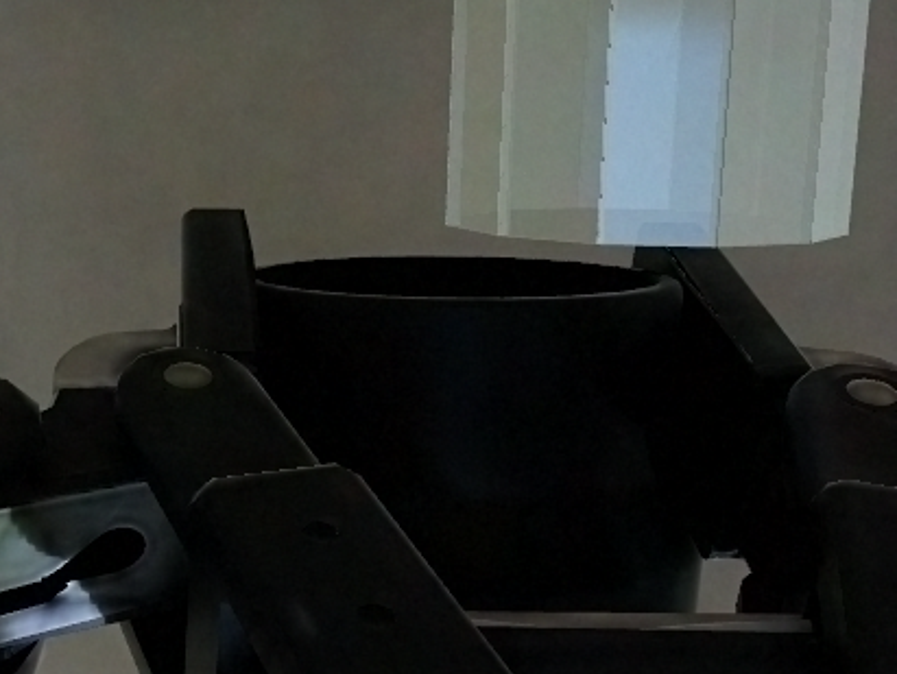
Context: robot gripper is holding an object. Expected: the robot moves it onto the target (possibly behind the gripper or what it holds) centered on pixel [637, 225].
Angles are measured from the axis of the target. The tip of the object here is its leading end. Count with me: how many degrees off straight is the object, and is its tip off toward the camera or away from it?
2 degrees, away from the camera.

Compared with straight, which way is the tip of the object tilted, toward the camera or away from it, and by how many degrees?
Away from the camera, 2°

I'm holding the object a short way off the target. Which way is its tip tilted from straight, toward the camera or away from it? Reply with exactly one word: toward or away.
away

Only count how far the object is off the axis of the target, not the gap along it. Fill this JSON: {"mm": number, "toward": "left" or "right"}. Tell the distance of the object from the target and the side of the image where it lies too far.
{"mm": 19.1, "toward": "left"}

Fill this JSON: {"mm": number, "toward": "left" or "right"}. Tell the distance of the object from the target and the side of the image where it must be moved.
{"mm": 19.1, "toward": "right"}

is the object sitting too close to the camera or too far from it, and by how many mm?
too close to the camera, 7.1 mm

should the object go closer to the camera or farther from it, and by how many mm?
farther from the camera, 7.1 mm
